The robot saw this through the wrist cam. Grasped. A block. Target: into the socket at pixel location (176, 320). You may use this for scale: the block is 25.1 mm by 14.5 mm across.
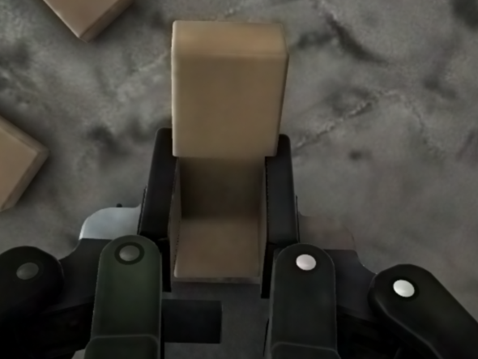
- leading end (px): [216, 259]
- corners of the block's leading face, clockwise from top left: [175, 241], [256, 241], [260, 278], [174, 278]
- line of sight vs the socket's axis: 40.0°
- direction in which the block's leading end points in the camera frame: [-0.06, 0.76, 0.65]
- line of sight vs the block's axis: 39.8°
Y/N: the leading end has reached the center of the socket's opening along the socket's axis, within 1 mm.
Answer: no
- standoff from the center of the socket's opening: 7.6 mm
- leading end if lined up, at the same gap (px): [176, 301]
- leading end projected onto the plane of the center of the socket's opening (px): [215, 277]
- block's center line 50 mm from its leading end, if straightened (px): [223, 116]
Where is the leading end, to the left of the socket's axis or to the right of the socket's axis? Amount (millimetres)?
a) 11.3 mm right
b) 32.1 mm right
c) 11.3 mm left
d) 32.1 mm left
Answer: a
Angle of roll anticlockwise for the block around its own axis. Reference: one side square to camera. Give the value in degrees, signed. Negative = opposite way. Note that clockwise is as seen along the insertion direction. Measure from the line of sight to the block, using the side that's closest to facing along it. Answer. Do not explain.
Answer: 4.2
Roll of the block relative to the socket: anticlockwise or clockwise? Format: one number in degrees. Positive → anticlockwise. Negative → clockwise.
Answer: 2.8
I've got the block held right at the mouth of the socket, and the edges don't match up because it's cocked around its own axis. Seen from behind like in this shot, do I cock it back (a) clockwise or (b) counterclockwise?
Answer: a
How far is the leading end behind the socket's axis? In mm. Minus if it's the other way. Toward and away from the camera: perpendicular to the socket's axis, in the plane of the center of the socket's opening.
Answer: 16.8
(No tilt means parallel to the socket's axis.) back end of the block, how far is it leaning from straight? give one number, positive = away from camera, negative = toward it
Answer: -5.9°
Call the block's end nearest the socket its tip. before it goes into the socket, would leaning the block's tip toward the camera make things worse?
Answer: no
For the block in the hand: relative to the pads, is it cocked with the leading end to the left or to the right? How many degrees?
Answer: left, 0.3°
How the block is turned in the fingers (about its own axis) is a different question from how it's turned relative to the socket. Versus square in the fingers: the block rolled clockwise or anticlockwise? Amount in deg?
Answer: anticlockwise, 3.6°
